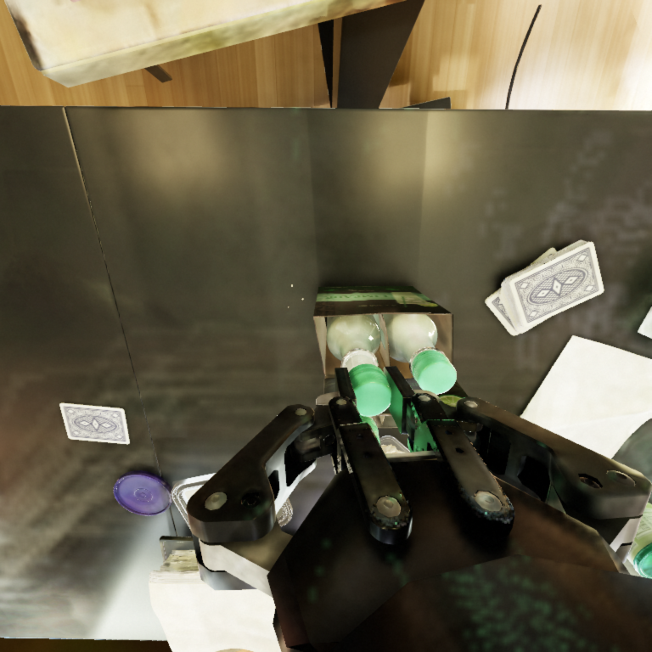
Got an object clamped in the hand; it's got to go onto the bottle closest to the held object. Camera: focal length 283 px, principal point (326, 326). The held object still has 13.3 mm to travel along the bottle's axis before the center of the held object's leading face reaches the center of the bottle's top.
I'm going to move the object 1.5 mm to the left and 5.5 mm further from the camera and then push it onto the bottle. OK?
Not yet. Tilt the object's rear end 3° to the left and 5° nearer to the camera, pivoting on its leading end. Then make that move, and guide it straight on.
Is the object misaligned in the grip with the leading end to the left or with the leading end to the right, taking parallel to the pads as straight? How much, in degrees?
0°
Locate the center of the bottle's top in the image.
(361, 377)
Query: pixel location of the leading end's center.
(364, 380)
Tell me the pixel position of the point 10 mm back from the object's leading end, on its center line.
(367, 390)
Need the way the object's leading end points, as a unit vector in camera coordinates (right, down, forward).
[-0.05, -0.41, 0.91]
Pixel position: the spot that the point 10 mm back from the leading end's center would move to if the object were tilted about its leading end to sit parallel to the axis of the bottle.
(366, 390)
